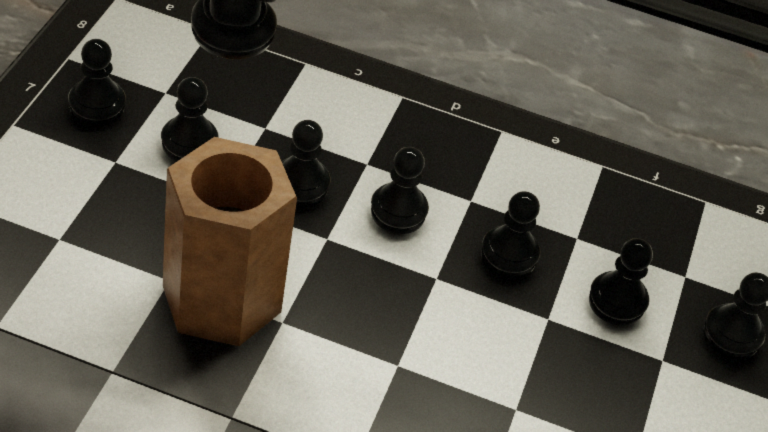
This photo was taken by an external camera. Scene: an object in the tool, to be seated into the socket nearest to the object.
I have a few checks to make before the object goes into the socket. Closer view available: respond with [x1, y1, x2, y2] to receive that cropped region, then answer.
[80, 0, 430, 350]
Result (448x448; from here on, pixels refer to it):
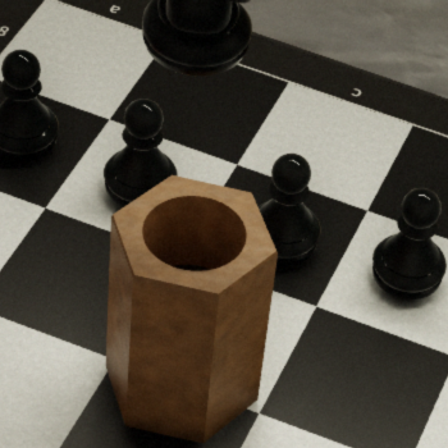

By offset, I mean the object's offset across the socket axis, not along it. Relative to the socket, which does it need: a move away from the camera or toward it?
toward

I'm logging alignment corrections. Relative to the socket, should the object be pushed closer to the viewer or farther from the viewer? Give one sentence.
It should be pushed closer to the viewer.
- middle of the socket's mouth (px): x=194, y=232
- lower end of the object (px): x=195, y=44
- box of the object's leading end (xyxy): [142, 11, 247, 78]
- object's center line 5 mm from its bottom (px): x=197, y=21
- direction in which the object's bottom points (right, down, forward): [-0.15, 0.68, 0.72]
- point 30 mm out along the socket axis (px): x=205, y=112
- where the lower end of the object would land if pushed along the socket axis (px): x=182, y=209
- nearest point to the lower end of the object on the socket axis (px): x=208, y=68
